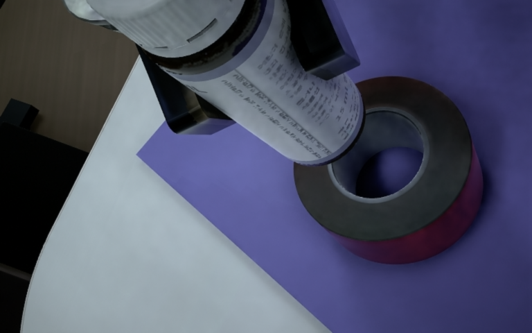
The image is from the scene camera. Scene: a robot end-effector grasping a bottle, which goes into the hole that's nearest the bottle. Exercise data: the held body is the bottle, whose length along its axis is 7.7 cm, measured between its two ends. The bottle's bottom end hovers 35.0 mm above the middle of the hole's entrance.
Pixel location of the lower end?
(319, 120)
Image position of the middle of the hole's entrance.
(375, 153)
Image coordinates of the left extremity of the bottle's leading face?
(275, 130)
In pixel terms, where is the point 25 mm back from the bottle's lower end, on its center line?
(280, 82)
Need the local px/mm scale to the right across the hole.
3.5
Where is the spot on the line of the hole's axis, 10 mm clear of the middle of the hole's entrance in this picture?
(366, 138)
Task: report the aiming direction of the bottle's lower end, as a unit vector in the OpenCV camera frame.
[0.40, 0.25, 0.88]
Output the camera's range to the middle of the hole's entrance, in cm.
19.0 cm
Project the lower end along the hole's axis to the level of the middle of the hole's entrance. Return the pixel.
(360, 176)
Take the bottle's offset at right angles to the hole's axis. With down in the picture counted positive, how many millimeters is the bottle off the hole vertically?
6 mm
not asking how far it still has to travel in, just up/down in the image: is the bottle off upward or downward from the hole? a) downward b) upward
a
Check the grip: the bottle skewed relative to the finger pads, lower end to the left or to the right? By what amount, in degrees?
0.1° left
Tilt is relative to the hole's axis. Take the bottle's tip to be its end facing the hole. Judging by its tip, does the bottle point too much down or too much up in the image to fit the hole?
up
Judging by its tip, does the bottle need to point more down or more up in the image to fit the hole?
down
